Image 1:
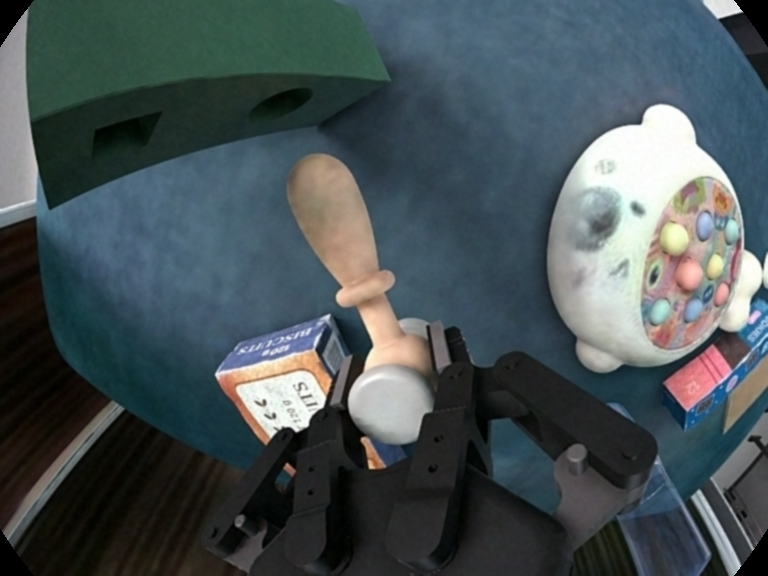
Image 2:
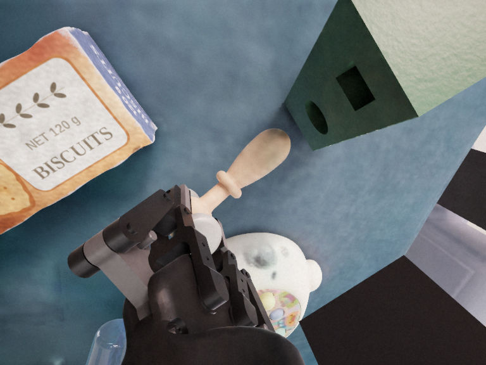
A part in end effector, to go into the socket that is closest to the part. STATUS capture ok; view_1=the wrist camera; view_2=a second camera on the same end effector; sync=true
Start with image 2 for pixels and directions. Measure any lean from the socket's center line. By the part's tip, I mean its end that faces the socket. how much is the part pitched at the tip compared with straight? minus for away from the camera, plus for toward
-10°

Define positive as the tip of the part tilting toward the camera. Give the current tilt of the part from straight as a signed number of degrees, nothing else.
-10

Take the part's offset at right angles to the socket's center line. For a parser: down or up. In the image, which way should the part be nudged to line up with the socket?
down

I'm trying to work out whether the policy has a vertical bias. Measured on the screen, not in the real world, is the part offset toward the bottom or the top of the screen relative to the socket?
Top

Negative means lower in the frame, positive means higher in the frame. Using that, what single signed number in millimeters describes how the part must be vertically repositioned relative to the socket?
-1.0 mm

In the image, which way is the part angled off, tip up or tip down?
Tip up

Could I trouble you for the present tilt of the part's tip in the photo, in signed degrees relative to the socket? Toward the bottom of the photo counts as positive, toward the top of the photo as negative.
-9°

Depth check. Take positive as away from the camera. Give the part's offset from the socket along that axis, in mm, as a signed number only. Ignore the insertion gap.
+4.6
